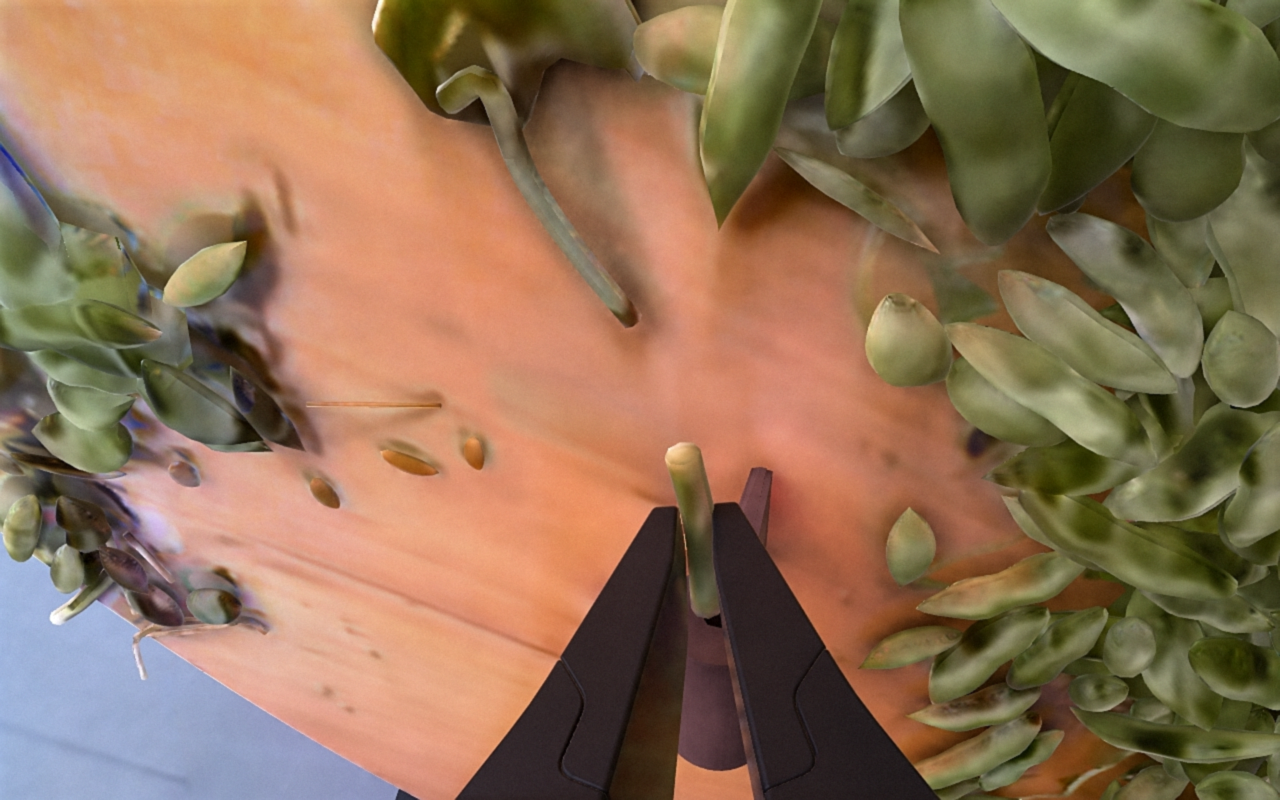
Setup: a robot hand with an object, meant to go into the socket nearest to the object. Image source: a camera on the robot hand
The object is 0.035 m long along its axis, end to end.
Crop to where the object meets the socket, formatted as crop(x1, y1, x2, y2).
crop(570, 460, 840, 730)
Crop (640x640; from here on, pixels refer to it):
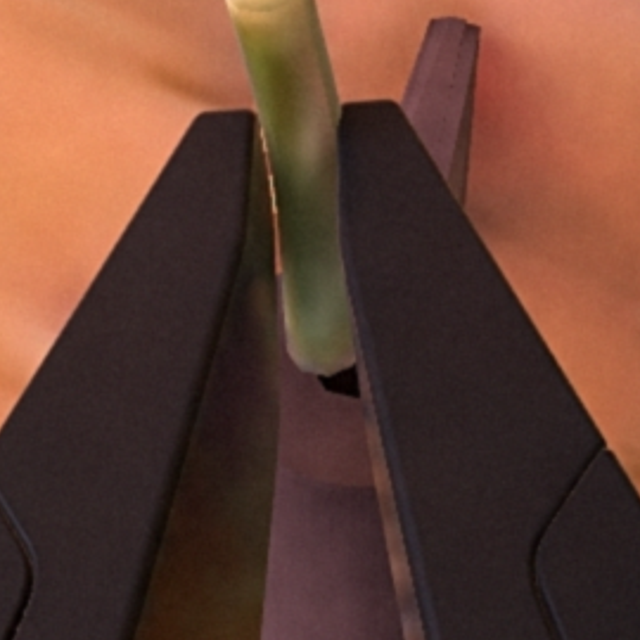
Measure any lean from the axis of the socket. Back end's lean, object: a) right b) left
b
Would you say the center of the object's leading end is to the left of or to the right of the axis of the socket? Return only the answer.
Left
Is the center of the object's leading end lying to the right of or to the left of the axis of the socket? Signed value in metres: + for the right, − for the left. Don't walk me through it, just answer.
-0.0024
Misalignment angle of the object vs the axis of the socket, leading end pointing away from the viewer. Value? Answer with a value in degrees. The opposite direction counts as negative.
1
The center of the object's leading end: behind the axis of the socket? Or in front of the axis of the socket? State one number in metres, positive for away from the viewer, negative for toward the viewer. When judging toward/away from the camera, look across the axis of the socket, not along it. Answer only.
-0.0041
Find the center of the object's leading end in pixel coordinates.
[324, 348]
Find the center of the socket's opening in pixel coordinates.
[355, 364]
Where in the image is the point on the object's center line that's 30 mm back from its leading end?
[276, 37]
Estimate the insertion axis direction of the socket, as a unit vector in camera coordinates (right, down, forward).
[0.04, 0.83, 0.56]
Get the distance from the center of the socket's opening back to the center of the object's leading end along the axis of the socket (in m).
0.0066 m
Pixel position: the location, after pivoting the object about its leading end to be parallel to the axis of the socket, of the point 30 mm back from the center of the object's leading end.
[331, 32]
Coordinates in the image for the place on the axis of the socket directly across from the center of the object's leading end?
[358, 306]
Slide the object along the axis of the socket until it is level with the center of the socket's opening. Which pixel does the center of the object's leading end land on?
[323, 406]
